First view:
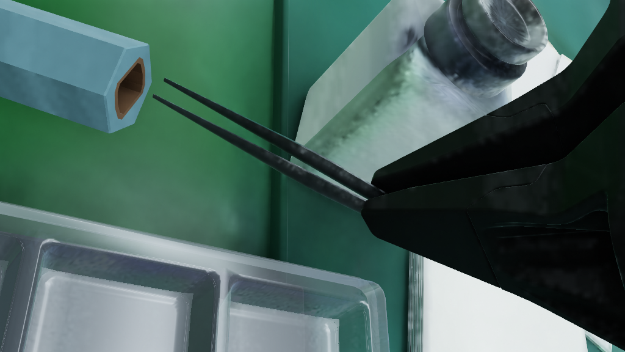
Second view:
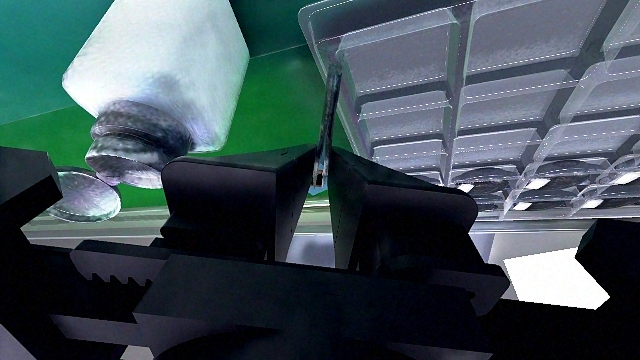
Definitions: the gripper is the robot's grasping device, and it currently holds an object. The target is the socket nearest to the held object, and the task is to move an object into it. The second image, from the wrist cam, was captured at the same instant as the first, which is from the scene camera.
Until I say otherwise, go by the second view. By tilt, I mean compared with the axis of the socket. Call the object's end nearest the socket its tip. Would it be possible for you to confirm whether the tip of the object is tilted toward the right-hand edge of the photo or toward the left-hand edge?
It is tilted toward the left-hand edge.
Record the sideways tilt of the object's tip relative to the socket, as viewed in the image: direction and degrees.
Left, 2°
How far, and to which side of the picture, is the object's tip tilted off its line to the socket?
2° to the left
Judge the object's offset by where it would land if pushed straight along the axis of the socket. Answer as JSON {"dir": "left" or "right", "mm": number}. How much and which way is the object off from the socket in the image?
{"dir": "right", "mm": 2.5}
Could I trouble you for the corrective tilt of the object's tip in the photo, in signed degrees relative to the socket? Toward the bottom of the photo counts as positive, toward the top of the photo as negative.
-15°
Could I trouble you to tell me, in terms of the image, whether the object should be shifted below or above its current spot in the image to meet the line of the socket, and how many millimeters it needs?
Above, 7.6 mm
